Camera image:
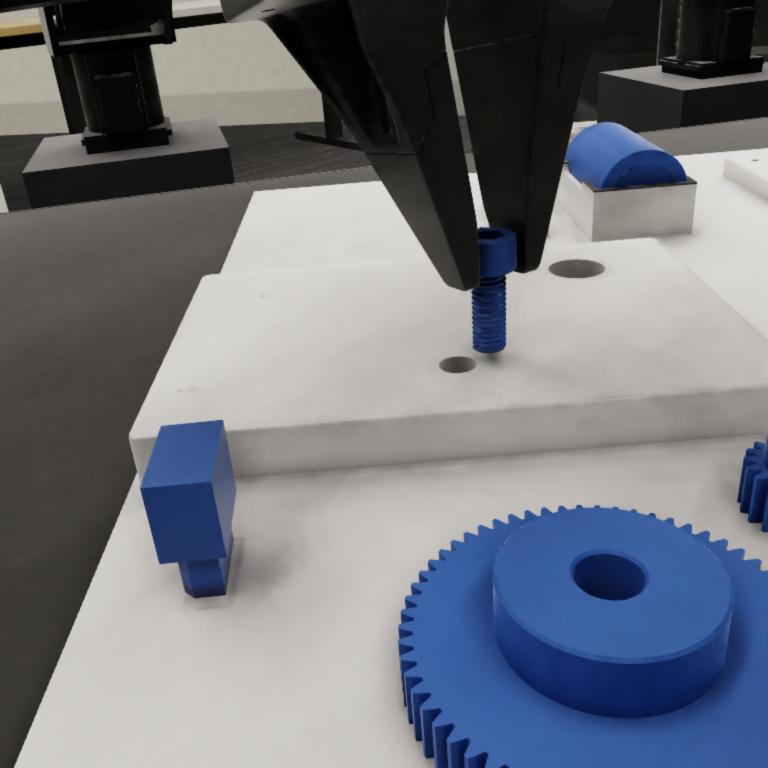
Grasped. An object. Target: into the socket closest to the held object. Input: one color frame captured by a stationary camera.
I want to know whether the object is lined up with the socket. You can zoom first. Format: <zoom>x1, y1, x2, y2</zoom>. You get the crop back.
<zoom>400, 180, 610, 390</zoom>
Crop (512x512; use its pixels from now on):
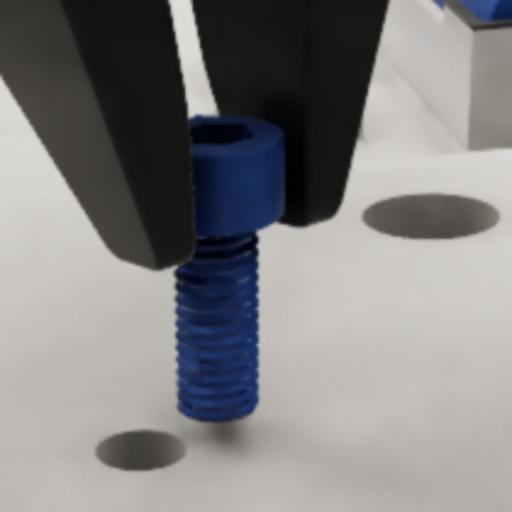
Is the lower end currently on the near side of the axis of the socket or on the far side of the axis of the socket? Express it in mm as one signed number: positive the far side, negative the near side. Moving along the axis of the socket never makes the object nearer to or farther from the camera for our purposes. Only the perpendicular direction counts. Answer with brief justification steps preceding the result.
Lower end at [217, 407], socket at [141, 449]
Gap along the axis ≈ 2.8 mm
Pushed straight in, it lands at [218, 432]
Its miss has a component of 14.2 px to the far side
Scale that way ≈ 4.42 px/mm
Offset = 14.2 / 4.42 = 3.2 mm
=> 3.2
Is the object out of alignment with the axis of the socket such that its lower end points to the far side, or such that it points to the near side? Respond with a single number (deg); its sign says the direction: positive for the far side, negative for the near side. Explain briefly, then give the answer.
If it were straight, the object would be seen about 65° from end-on
It's seen about 65° from end-on
Its top leans 65 - 65 = 0°
=> 0
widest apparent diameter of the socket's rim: 90 px
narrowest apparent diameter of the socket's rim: 40 px
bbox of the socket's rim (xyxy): [96, 429, 186, 469]
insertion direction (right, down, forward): [0.07, 0.88, 0.46]
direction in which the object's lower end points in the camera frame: [0.07, 0.88, 0.46]
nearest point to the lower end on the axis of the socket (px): [140, 423]
